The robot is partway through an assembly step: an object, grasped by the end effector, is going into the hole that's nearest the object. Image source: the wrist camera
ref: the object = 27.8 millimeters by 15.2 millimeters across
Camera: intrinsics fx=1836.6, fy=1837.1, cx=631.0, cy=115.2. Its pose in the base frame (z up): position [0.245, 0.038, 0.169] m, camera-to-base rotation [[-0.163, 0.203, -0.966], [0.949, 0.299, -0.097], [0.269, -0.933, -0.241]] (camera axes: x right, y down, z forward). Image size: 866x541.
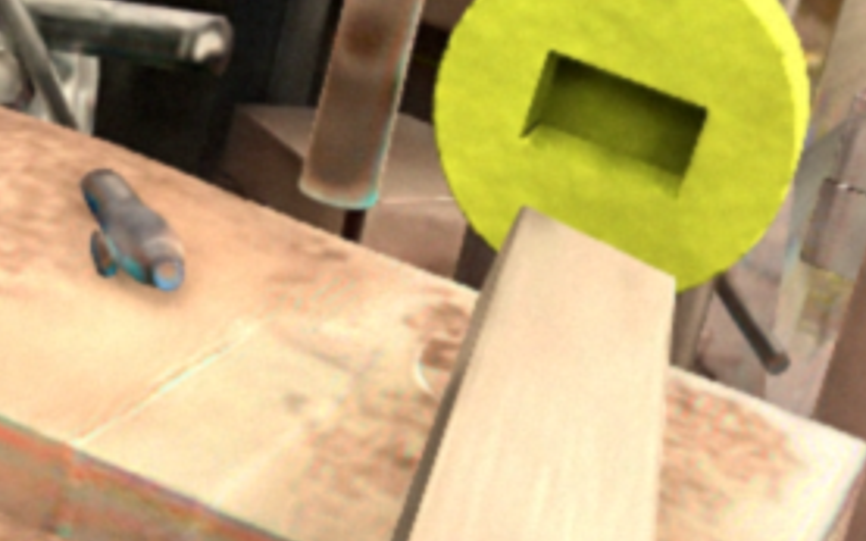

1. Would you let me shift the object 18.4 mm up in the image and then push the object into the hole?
No. Swing the object's tail end 6 degrees left and 4 degrees up in the image, pivoting on its leading end. Turn it 7 degrees counterclockwise, as seen from its tail end. Then make that move, and push it straight in.
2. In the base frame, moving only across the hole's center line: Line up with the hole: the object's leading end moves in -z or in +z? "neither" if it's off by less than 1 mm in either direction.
+z
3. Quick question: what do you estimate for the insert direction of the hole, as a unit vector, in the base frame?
[-1.00, 0.00, 0.00]
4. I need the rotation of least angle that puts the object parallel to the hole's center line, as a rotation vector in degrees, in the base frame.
[0, -2, -7]
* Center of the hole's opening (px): (612, 125)
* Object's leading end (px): (580, 279)
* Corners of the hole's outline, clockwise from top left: (549, 48), (709, 109), (676, 200), (518, 140)
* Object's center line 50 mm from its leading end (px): (551, 410)
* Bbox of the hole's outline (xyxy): [518, 48, 709, 200]
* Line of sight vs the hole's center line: 16 degrees
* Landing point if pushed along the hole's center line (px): (616, 224)
